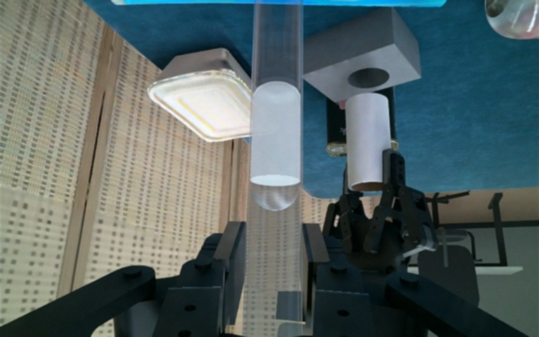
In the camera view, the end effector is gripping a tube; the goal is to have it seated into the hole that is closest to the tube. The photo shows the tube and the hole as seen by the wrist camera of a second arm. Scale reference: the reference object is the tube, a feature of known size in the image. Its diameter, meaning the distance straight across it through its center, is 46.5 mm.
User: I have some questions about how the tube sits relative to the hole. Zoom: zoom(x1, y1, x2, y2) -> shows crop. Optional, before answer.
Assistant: zoom(270, 0, 470, 200)
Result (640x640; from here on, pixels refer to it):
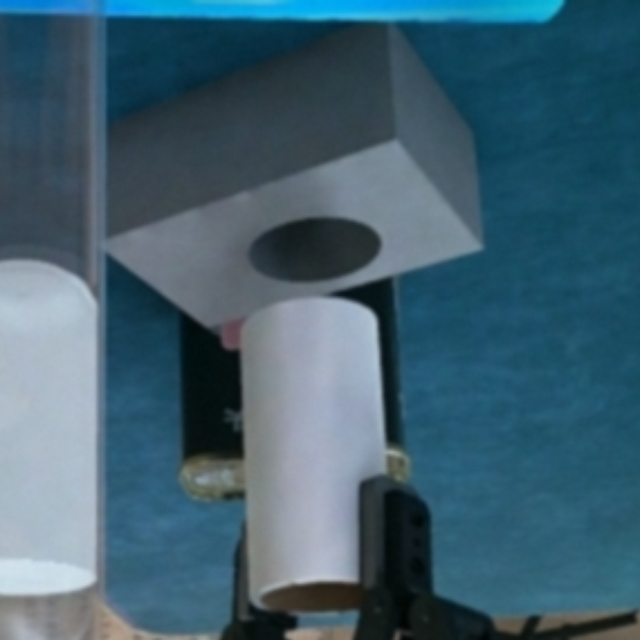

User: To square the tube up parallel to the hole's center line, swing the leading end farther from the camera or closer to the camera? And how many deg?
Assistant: 0 degrees

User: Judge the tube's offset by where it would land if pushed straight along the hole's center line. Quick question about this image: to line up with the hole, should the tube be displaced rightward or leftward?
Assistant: It should be displaced rightward.

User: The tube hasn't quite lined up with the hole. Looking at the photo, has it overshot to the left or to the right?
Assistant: It has overshot to the left.

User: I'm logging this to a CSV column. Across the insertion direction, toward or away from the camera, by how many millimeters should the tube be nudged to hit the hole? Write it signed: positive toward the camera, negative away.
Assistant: -9.5

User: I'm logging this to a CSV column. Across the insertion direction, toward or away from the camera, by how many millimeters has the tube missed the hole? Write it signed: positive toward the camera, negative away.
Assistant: 9.5

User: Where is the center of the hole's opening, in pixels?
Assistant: (314,251)

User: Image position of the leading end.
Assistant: (307,328)

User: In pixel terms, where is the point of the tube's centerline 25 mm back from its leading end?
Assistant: (311,395)

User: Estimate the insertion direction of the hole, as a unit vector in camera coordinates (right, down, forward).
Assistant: [0.02, -0.96, 0.29]

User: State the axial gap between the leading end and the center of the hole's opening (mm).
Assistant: 35.0

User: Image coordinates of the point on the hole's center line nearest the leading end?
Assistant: (318,339)

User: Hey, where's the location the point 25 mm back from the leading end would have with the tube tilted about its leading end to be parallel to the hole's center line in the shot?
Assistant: (311,395)

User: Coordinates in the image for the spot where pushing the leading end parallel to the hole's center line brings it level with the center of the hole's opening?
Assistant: (303,239)
